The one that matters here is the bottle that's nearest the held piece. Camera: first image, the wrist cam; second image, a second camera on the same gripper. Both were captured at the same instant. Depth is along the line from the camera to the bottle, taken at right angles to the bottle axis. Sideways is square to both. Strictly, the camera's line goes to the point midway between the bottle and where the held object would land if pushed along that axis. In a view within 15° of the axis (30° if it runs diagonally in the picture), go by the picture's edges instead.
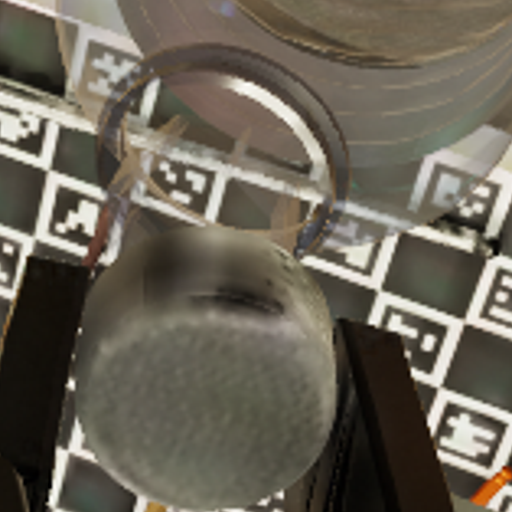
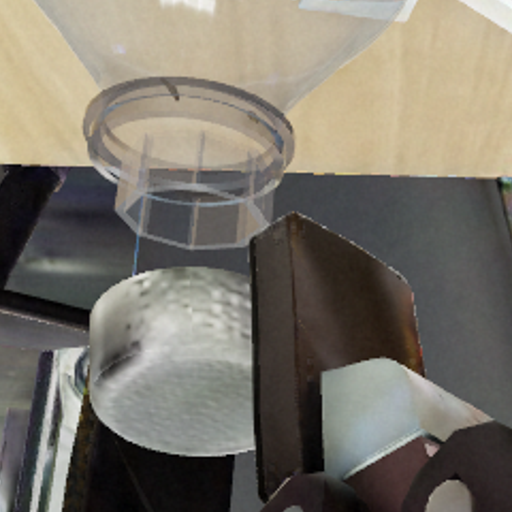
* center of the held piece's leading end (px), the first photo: (205, 337)
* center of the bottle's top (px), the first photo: (195, 235)
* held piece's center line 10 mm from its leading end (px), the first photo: (205, 398)
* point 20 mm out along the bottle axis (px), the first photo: (141, 342)
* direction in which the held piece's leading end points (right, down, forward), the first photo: [0.01, -0.47, 0.88]
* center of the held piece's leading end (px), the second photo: (195, 329)
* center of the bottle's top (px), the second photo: (193, 218)
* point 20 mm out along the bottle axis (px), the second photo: (176, 358)
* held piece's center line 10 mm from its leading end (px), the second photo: (194, 398)
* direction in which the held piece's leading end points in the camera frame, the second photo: [-0.01, -0.77, 0.64]
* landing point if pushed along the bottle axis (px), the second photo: (210, 201)
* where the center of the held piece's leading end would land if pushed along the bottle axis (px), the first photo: (249, 241)

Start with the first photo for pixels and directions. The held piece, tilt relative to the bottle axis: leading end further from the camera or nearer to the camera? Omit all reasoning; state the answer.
further

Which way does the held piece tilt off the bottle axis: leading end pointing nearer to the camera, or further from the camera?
further

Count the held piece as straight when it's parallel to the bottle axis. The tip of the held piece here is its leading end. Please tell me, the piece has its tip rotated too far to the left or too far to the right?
Too far to the left.

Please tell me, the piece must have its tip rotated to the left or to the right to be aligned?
To the right.

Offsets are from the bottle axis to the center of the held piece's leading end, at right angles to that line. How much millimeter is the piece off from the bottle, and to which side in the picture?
5.6 mm to the right

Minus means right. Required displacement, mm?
5.6 mm

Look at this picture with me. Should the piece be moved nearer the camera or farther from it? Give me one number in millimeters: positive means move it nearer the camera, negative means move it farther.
-2.4 mm

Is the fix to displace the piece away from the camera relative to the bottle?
Yes

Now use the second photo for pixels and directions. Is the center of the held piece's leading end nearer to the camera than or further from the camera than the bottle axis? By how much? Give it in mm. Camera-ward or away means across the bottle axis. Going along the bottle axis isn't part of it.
nearer, 5.8 mm

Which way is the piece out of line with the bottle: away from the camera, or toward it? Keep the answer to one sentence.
It is out of line toward the camera.
